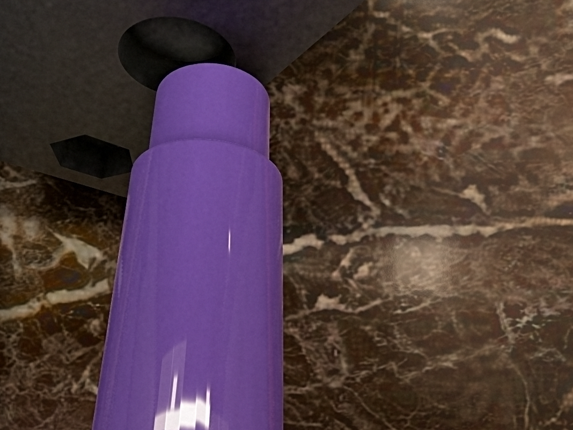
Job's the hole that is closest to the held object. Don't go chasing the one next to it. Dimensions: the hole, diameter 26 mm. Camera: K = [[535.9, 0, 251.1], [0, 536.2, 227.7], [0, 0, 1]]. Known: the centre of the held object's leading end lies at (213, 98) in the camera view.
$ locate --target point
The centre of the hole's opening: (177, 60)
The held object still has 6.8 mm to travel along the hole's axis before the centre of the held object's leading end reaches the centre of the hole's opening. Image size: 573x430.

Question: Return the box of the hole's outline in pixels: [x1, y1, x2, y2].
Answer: [118, 16, 235, 96]
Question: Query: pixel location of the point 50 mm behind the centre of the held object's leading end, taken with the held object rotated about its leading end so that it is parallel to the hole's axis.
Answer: (197, 317)
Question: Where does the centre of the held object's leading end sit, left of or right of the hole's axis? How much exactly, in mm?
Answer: right, 9 mm
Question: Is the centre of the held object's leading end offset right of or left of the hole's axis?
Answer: right
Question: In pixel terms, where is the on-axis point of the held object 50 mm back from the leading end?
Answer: (197, 317)
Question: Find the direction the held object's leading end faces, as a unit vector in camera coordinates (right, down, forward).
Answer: [0.03, -0.92, 0.40]
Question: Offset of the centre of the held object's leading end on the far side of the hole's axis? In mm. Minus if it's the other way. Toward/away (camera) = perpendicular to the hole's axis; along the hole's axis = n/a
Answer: 3
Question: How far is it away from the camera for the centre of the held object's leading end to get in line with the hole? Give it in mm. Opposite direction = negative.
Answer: -3
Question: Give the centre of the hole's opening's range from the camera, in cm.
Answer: 12.6 cm
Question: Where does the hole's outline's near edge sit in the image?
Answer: (179, 17)
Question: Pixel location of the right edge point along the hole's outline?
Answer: (235, 68)
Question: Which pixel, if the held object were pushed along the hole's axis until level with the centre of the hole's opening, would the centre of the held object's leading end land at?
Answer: (215, 73)
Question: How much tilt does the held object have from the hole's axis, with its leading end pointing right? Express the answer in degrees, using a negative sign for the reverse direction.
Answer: 0
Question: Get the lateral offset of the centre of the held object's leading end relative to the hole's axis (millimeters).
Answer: 9 mm
